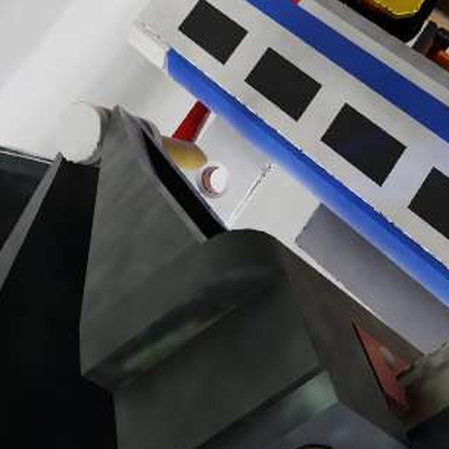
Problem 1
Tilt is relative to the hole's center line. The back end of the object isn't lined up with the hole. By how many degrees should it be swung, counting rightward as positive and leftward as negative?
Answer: +20.7°
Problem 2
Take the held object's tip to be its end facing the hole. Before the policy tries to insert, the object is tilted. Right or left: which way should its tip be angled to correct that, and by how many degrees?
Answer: Left, 20.7 degrees
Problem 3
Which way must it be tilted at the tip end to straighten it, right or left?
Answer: left
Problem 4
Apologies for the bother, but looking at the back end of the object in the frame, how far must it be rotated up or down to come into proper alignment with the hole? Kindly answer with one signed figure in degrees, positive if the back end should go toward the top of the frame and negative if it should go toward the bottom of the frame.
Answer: -2.8°
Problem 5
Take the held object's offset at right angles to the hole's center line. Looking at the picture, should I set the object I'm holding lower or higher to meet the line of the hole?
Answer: lower
